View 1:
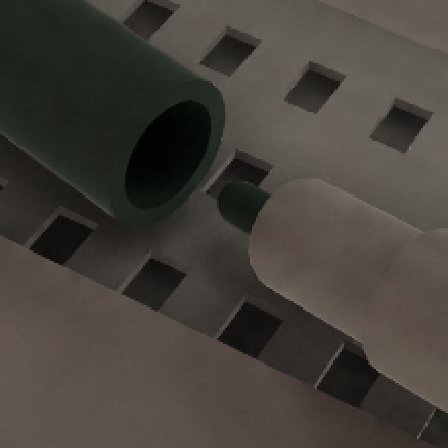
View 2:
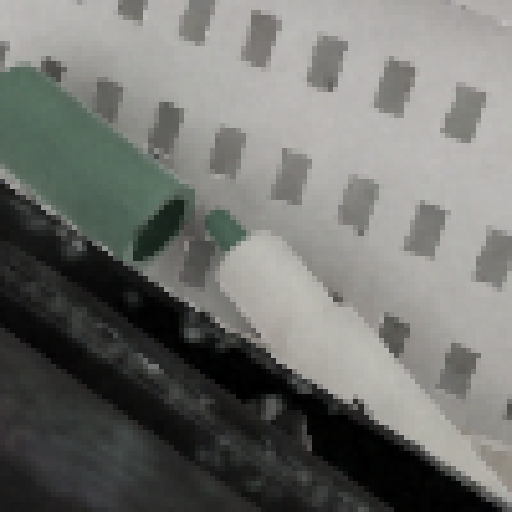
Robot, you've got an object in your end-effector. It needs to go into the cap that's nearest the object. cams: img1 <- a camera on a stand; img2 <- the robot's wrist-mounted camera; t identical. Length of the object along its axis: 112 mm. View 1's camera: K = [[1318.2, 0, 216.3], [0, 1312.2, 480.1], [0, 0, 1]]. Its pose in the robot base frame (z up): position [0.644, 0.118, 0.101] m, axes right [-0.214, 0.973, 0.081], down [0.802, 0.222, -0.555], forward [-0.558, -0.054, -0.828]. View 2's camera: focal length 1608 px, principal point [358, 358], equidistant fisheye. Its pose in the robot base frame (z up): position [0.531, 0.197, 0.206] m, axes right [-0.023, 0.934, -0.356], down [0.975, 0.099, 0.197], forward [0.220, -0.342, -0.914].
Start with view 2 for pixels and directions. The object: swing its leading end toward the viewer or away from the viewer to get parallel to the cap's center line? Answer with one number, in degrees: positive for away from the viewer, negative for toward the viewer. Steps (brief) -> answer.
If it were straight, the object would be seen about 70° from end-on
It's seen about 60° from end-on
Its back end leans 70 - 60 = 10° toward the viewer, so its leading end points away from the viewer
Final answer: -10

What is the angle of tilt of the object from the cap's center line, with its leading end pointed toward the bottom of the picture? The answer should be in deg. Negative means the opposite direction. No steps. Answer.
-11

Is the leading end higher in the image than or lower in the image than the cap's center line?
higher

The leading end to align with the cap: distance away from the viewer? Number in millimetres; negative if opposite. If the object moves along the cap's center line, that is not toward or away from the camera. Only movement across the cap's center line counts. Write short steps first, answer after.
View 2: leading end at [212, 214], cap at [159, 229]
View 1: leading end at [227, 196], cap at [168, 155]
Let g be the gap along the axis, d the offset away from view 2's camera, and s the offset downward in view 2
s ≈ -5.8 mm
In view 2 it looks 4.1 mm out along the axis: 0.94 g + 0.35 d + 0.01 s = 4.1
In view 1 it looks 0.0 mm across the axis (down is positive): 0.88 d + 0.47 s = 0.0
Solving: g = 3.3 mm, d = 3.1 mm
Final answer: -3.1

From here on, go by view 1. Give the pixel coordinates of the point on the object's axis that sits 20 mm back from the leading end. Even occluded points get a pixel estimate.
[389, 286]

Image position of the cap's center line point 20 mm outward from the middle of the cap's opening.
[348, 281]

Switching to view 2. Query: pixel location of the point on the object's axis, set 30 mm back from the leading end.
[347, 379]

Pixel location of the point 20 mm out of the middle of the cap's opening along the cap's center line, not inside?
[276, 323]

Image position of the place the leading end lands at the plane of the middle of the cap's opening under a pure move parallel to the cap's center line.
[193, 200]

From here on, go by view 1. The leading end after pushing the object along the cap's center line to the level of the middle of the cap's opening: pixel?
[201, 178]

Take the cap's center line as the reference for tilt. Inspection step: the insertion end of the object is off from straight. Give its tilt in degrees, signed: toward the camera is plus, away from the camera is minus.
-15°

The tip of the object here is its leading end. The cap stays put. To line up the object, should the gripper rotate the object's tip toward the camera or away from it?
Rotate the tip 15° toward the camera.
